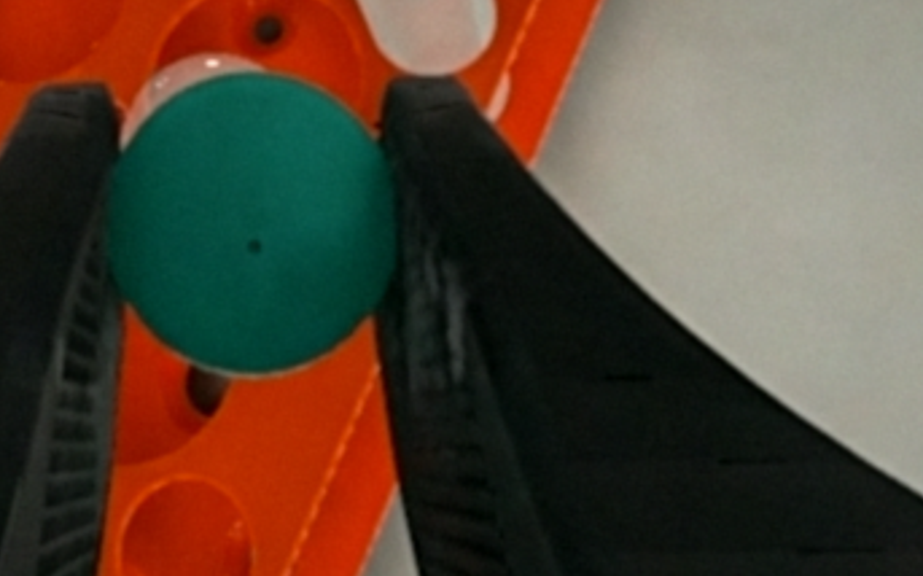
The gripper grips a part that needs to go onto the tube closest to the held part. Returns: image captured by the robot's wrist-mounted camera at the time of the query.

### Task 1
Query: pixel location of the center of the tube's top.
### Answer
[208, 141]

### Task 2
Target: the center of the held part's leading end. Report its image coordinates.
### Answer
[250, 228]

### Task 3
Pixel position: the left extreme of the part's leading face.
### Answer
[110, 232]

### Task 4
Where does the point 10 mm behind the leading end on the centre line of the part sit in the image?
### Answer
[252, 217]

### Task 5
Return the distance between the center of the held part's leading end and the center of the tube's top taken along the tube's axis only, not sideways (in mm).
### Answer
17.8 mm

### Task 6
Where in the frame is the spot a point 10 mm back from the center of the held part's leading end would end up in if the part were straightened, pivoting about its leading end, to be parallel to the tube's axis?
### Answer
[221, 201]

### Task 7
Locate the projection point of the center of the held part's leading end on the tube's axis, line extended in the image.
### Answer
[158, 88]

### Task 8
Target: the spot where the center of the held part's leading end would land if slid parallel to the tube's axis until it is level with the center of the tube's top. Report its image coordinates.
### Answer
[292, 268]

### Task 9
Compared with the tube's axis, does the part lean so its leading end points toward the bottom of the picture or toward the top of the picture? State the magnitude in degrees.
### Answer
Up, 6 degrees

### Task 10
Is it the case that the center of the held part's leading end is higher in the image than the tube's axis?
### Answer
No
